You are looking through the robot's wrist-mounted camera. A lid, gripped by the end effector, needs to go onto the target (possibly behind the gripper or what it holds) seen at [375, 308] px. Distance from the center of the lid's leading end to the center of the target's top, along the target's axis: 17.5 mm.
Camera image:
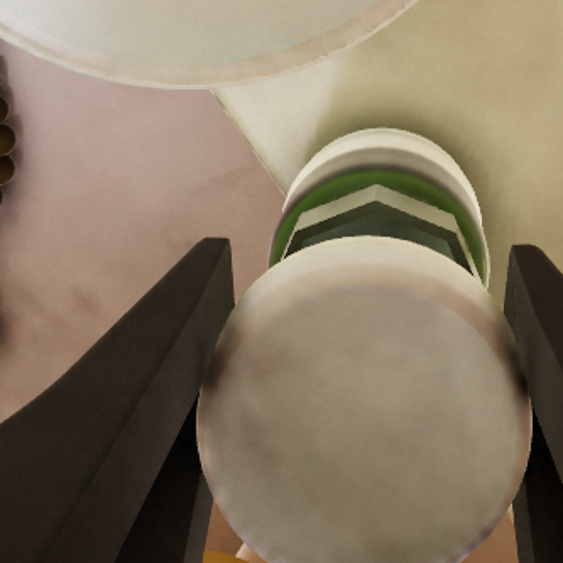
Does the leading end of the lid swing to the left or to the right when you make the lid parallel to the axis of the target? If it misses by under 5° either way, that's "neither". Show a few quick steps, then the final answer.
Leading end at x=367, y=389
10 mm back along its center line: x=363, y=440
If it were straight, that would be at x=362, y=447
The difference has a component of 1.1 px to the right
At about 10.7 px/mm, that's 1.1 / 10.7 = 0.1 mm
Its tail end leans asin(0.1 / 10) = 1° that way, so its leading end points to the left
Final answer: neither

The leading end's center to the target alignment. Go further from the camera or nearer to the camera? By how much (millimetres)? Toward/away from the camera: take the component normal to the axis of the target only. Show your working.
Leading end at x=367, y=389, target at x=375, y=308
Gap along the axis ≈ 17.5 mm
Pushed straight on, it lands at x=373, y=311
Its miss has a component of 2.8 px further from the camera
Scale that way ≈ 7.74 px/mm
Offset = 2.8 / 7.74 = 0.4 mm
Final answer: Nearer, 0.4 mm

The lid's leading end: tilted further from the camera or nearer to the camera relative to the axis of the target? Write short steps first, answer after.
If it were straight, the lid would be seen about 30° from end-on
It's seen about 26° from end-on
Its tail end leans 30 - 26 = 4° nearer to the camera, so its leading end points further from the camera
Final answer: Further
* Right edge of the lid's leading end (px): x=523, y=400
